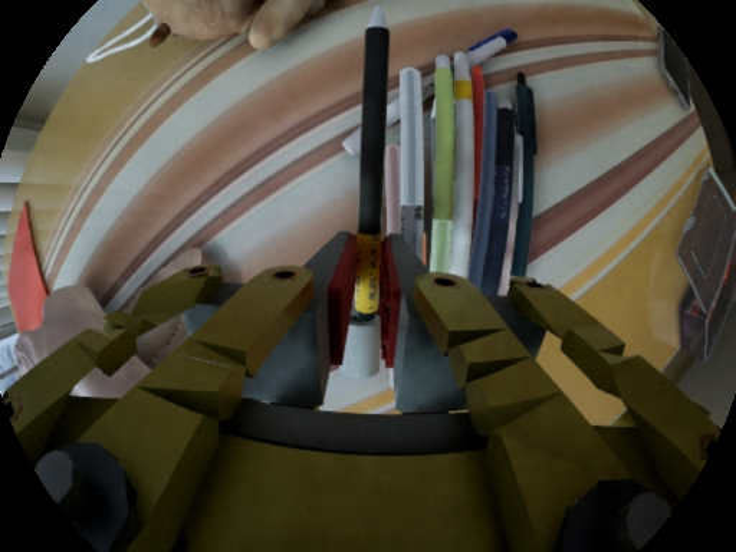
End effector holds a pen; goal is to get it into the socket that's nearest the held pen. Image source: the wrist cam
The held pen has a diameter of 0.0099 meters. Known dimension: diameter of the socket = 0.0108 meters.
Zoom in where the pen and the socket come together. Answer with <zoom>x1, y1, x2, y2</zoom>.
<zoom>300, 210, 450, 360</zoom>
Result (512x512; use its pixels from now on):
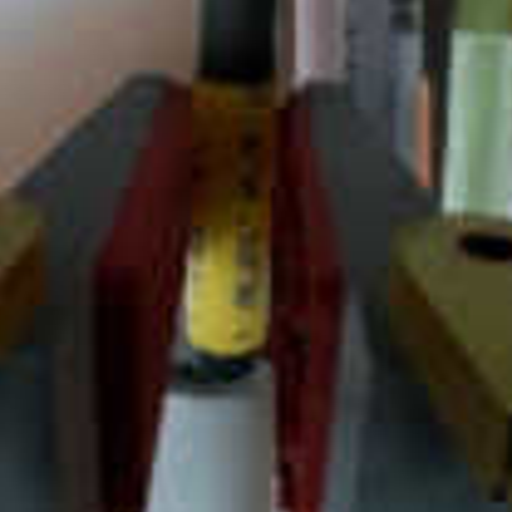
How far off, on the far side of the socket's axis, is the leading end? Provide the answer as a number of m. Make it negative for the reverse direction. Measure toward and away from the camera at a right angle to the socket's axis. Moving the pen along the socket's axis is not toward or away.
-0.0018
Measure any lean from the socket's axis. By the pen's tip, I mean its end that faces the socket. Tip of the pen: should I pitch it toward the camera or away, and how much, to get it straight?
Toward, 16°
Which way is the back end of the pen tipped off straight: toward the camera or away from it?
The back end is tipped toward the camera.
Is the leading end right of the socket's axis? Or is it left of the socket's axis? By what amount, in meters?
right, 0.0023 m
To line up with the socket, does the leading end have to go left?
yes
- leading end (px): (224, 368)
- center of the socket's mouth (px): (207, 372)
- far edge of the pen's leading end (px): (225, 350)
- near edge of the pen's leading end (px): (224, 387)
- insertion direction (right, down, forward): [-0.04, 0.99, 0.17]
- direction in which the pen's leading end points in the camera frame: [-0.04, 0.90, 0.43]
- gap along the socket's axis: 0.0013 m
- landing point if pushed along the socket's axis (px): (224, 377)
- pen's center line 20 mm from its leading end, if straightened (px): (230, 221)
